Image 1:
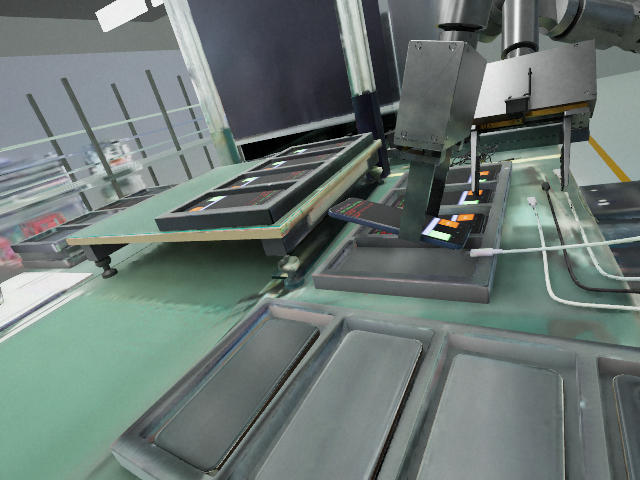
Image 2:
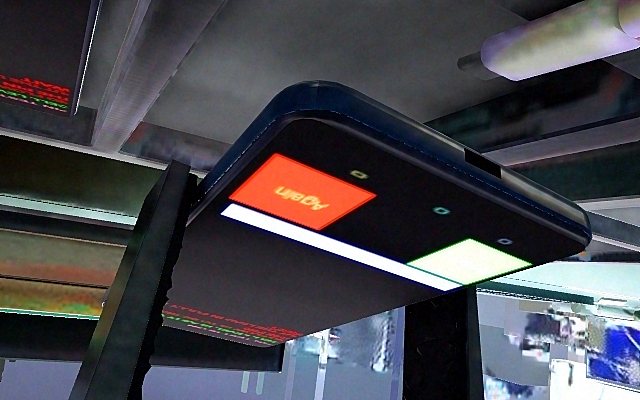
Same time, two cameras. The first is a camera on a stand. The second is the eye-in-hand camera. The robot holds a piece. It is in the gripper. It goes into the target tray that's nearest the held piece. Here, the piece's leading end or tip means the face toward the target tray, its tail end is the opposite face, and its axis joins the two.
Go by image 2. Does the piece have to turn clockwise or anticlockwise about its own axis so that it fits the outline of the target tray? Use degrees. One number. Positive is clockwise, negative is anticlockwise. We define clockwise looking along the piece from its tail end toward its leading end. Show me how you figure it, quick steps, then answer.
Across its leading end, its midline runs from (161, 225) to (372, 291)
Matched to the target tray, that would run from (161, 225) to (373, 291)
So it's rolled about 1° clockwise
Final answer: -1
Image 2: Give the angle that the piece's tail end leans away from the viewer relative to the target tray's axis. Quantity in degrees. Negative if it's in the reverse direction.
-18
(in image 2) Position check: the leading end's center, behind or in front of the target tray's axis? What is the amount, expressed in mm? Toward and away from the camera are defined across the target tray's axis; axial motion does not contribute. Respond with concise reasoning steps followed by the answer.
Image 2: leading end at (277, 261), target tray at (302, 137)
Image 1: leading end at (397, 224), target tray at (403, 253)
Let g be the gap along the axis, d the offset away from image 2's camera, and s the offset to the right in image 2
s ≈ -2.4 mm
In image 2 it looks 38.1 mm out along the axis: 0.96 g + 0.29 d = 38.1
In image 1 it looks -0.7 mm across the axis (right is positive): -1.0 d + 0.06 s = -0.7
Solving: g = 39.5 mm, d = 0.6 mm
Final answer: Behind, 0.6 mm
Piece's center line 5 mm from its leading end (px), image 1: (398, 220)
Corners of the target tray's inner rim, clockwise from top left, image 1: (354, 237), (483, 236), (473, 276), (326, 269)
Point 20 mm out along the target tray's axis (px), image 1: (400, 239)
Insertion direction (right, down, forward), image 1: [0.24, 0.89, 0.39]
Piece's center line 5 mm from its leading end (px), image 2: (275, 277)
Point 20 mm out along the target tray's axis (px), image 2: (293, 199)
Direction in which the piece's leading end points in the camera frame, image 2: [0.10, -0.87, 0.48]
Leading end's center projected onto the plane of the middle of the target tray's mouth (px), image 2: (294, 137)
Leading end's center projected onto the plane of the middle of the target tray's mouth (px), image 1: (402, 252)
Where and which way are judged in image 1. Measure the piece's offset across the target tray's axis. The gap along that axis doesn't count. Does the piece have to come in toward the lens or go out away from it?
in
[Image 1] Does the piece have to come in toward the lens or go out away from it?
in
